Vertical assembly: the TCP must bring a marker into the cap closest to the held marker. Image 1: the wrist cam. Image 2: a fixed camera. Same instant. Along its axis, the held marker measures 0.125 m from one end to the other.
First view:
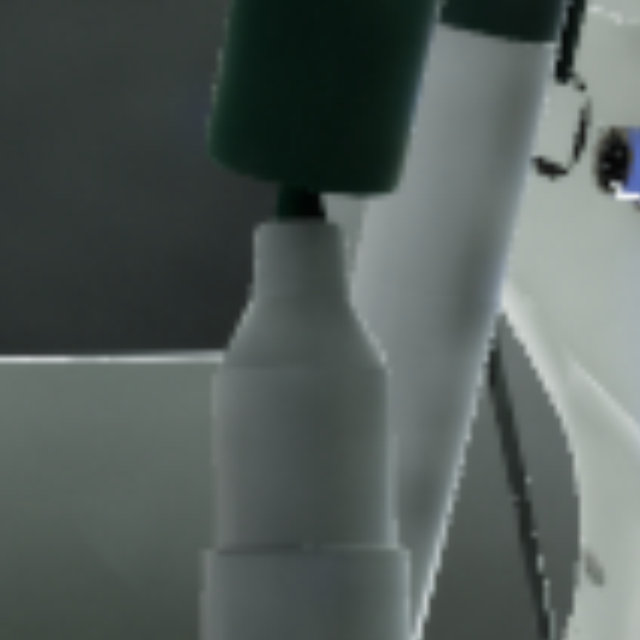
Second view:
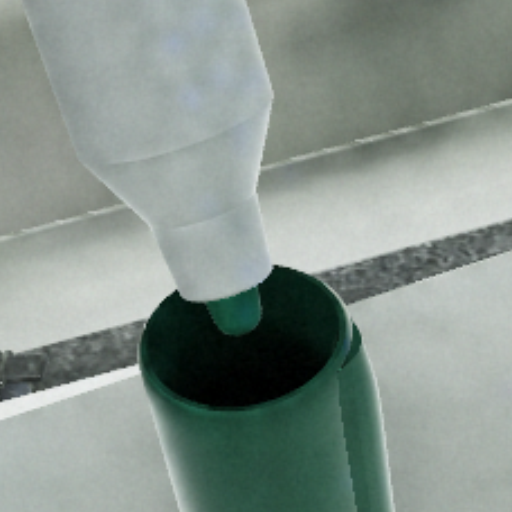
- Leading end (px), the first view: (299, 177)
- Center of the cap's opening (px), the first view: (301, 170)
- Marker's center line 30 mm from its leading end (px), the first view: (307, 549)
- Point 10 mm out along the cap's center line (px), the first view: (279, 288)
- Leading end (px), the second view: (243, 331)
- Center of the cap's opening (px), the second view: (242, 336)
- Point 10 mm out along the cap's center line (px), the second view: (224, 232)
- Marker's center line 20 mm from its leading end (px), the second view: (157, 67)
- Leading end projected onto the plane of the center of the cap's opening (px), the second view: (244, 337)
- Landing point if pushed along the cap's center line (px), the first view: (300, 169)
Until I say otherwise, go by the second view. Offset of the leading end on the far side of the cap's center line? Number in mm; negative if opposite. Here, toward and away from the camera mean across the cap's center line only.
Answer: -0.2
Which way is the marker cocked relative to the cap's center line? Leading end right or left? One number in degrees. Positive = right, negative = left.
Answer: 7
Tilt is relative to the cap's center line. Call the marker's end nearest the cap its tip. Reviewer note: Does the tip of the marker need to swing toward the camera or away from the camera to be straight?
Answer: The tip needs to swing 23° away from the camera.
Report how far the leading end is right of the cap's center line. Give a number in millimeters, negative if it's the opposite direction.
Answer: 0.1
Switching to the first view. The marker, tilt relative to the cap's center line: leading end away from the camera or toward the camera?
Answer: Away
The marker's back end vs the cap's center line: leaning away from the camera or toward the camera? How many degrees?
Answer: Toward, 22°
